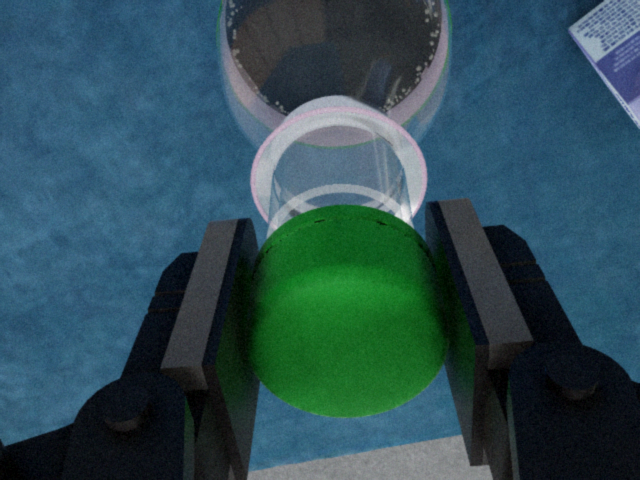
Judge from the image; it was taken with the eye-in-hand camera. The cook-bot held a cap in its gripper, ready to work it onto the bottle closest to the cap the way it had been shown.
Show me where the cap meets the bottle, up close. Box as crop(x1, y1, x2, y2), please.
crop(200, 110, 530, 440)
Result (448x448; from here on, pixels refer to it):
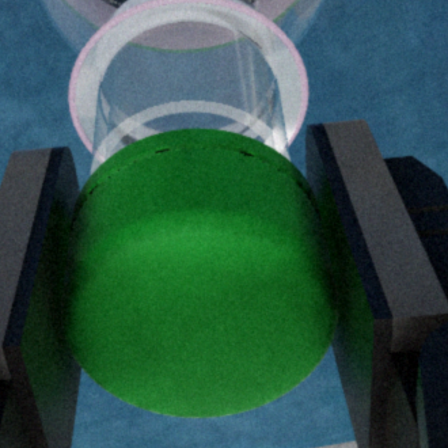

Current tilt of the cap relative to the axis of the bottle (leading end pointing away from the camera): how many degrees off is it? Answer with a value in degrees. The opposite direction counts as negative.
7

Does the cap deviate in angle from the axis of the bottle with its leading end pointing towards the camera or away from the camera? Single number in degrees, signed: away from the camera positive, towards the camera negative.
7

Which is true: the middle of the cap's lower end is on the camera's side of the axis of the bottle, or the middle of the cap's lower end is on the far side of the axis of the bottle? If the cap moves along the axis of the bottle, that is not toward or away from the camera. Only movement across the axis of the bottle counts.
far side

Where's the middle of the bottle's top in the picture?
[190, 183]

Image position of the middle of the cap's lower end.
[195, 235]

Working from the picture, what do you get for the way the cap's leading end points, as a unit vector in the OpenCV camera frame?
[0.01, -0.55, 0.83]

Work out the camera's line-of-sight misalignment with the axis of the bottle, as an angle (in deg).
41 degrees

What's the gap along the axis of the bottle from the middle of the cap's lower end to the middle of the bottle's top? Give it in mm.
4.1 mm

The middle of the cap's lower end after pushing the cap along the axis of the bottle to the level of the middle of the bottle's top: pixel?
[194, 212]

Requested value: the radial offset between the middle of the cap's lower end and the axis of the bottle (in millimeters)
4.9 mm
